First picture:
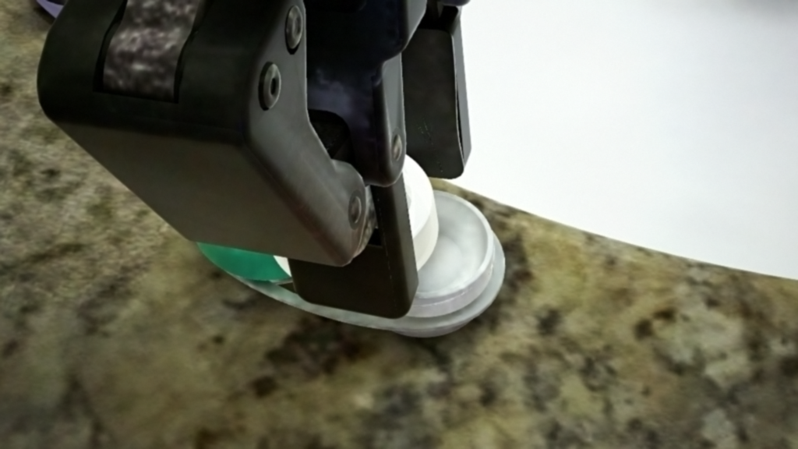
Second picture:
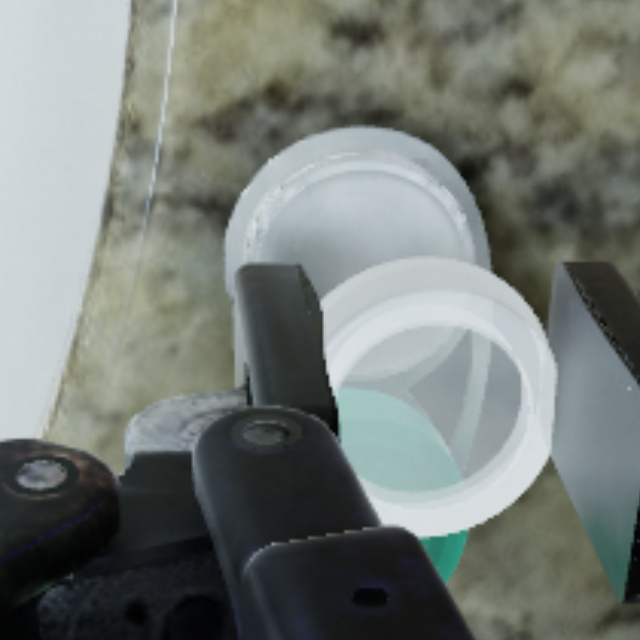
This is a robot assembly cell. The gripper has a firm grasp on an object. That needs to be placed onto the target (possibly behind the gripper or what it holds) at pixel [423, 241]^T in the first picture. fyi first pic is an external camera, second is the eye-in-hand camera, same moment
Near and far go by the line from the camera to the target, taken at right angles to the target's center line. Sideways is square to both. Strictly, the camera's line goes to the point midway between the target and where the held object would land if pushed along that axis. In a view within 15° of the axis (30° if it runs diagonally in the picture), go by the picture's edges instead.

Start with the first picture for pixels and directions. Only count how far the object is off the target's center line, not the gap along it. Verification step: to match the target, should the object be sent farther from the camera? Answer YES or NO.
YES
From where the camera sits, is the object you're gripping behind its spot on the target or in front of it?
In front
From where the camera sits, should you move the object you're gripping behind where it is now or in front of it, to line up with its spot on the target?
Behind
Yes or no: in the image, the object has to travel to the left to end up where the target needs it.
No
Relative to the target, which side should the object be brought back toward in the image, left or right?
Right
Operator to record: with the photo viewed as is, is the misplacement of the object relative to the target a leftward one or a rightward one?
Leftward
